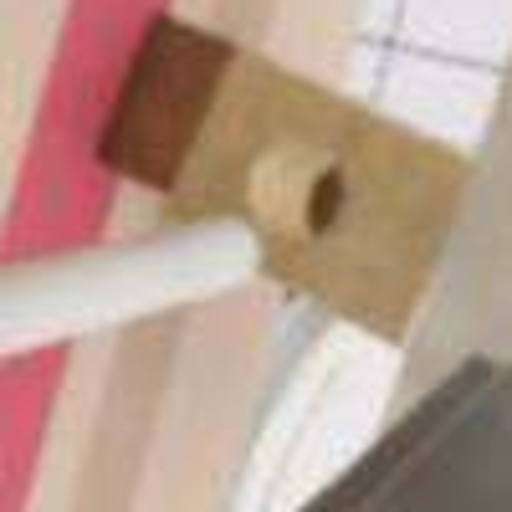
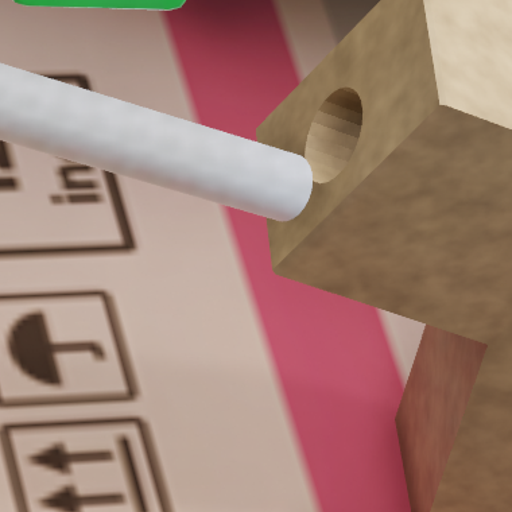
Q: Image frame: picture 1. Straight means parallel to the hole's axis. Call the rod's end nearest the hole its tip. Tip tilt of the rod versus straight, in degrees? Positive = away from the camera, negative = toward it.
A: +5.8°
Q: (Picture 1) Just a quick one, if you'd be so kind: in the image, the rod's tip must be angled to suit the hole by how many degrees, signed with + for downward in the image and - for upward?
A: +11.5°
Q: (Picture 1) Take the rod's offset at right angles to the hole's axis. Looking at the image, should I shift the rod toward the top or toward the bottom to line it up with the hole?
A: Shift it toward the top of the image.
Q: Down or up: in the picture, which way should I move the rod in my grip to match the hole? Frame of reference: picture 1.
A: up
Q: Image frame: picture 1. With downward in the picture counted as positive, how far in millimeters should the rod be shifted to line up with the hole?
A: -8.0 mm
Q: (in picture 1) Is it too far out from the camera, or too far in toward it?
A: Too far out from the camera, 2.9 mm.
